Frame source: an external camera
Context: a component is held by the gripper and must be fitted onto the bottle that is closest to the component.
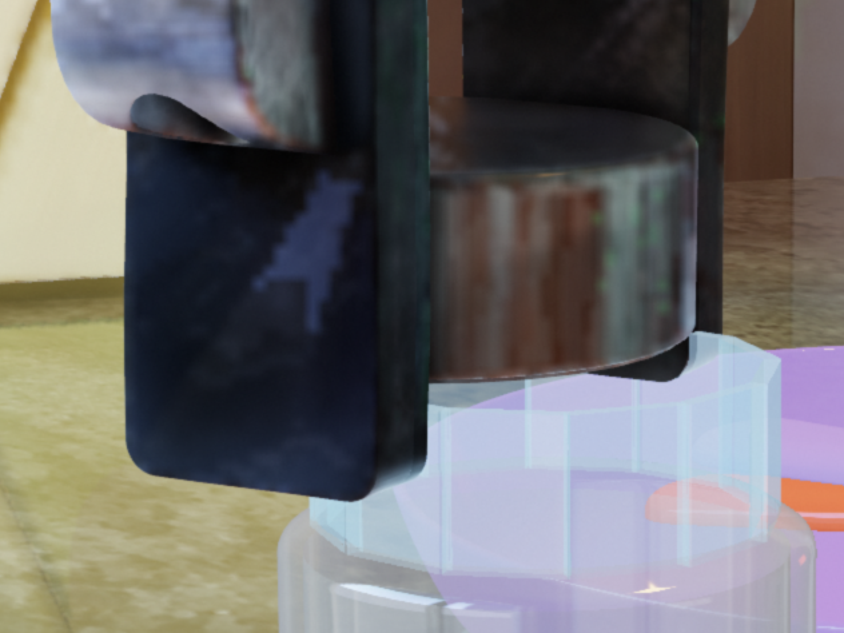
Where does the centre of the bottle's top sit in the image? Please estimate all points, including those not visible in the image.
[546, 364]
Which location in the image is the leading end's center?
[421, 327]
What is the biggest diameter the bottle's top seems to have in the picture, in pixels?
468 px
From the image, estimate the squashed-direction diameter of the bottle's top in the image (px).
95 px
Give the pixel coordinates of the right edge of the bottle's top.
[780, 362]
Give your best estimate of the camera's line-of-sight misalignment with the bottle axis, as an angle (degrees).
78°
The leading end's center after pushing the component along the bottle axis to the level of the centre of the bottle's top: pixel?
[421, 361]
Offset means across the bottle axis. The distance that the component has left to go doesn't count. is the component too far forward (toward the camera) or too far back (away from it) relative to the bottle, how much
too far back, 1.5 mm
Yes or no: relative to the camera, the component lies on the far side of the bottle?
Yes
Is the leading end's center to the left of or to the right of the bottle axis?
Left
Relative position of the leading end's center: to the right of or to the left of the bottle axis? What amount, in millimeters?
Left, 9.7 mm
